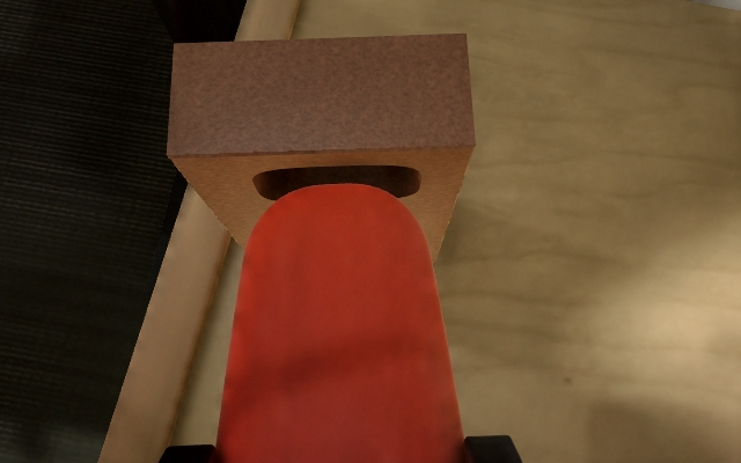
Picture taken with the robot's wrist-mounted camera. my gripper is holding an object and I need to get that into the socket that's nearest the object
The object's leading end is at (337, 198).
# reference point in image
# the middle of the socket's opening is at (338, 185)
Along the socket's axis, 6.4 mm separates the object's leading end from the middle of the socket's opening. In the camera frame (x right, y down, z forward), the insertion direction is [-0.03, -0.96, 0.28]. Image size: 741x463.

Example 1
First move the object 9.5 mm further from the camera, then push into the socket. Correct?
No. Tilt the object's rear end 13° further from the camera, pivoting on its leading end. Then make that move, and guide it straight in.
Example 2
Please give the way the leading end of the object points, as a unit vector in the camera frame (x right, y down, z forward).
[-0.04, -0.87, 0.49]
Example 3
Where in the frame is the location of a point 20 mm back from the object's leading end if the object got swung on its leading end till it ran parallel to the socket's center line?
(338, 298)
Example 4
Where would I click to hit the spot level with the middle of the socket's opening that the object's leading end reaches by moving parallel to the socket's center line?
(336, 168)
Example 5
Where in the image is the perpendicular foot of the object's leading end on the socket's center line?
(338, 213)
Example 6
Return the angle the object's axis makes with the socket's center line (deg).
13
